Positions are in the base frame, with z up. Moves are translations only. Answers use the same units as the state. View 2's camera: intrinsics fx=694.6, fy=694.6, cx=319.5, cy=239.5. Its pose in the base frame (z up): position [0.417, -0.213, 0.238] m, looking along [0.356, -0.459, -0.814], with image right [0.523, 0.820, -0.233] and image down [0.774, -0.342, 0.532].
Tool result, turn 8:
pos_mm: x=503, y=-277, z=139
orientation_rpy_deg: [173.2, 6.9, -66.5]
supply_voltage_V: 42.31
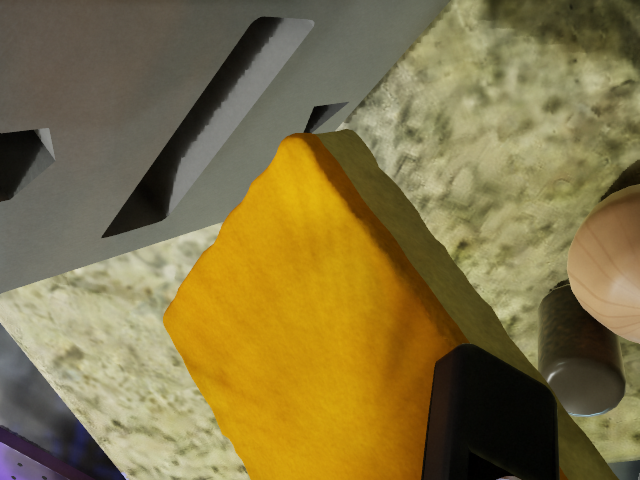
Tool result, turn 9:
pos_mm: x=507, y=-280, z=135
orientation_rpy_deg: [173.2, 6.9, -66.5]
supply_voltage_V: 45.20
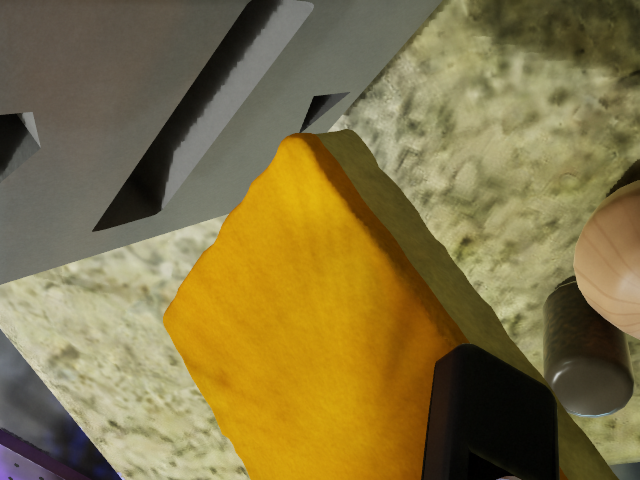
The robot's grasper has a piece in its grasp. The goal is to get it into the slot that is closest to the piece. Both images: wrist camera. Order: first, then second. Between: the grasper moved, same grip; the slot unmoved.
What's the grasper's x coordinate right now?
507 mm
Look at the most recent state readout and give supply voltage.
45.20 V
